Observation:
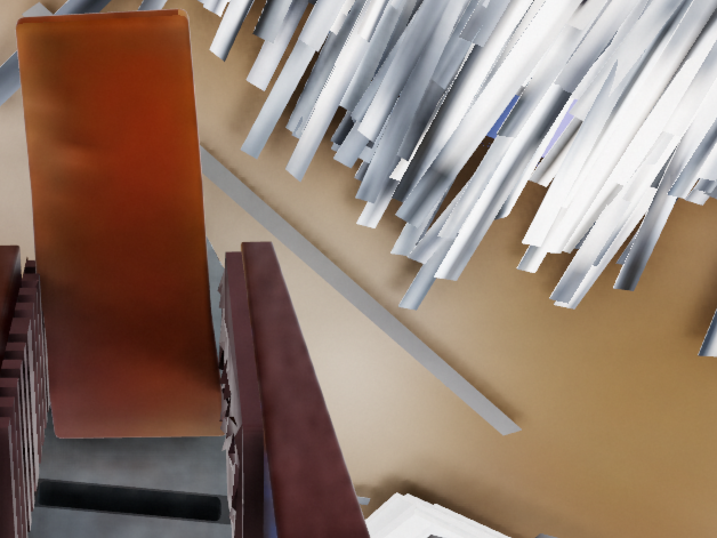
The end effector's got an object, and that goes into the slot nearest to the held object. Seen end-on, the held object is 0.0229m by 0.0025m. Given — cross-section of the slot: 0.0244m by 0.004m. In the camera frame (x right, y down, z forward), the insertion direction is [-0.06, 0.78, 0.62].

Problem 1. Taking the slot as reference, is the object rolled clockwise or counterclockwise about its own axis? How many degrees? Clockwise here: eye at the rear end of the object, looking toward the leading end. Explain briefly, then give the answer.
Across its leading end, its midline runs from (55, 434) to (227, 431)
Matched to the slot, that would run from (55, 432) to (227, 433)
So it's rolled about 2° counterclockwise
Final answer: counterclockwise, 2 degrees

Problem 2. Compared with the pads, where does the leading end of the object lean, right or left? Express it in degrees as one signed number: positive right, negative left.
2

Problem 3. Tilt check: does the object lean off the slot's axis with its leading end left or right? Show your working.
Leading end at (141, 432)
50 mm back along its center line: (111, 130)
If it were straight, that would be at (169, 133)
The difference has a component of 58.2 px left
At about 8.99 px/mm, that's 58.2 / 8.99 = 6.5 mm
Its rear end leans asin(6.5 / 50) = 7° that way, so its leading end points right
Final answer: right

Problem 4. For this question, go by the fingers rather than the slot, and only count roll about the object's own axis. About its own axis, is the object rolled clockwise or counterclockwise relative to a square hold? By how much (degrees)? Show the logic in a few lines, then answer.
Across its leading end, its midline runs from (55, 434) to (227, 431)
Square in the fingers, that would run from (55, 436) to (227, 429)
So it's rolled about 1° clockwise
Final answer: clockwise, 1 degree

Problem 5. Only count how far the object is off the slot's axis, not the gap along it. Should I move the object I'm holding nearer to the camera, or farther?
I should move it nearer.

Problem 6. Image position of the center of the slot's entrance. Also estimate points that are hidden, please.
(129, 500)

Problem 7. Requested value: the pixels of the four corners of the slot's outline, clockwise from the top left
(39, 480), (221, 497), (220, 521), (36, 504)

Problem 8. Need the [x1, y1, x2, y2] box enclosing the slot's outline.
[36, 480, 221, 521]

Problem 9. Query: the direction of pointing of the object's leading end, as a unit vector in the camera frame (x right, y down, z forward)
[0.07, 0.79, 0.62]

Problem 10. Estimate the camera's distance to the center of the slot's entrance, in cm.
19.4 cm

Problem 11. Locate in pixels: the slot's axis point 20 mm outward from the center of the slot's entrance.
(139, 398)

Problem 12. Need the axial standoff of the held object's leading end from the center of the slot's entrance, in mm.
6.7 mm

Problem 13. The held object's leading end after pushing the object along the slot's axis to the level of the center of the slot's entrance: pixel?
(137, 465)

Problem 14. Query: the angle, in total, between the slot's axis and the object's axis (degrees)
7 degrees
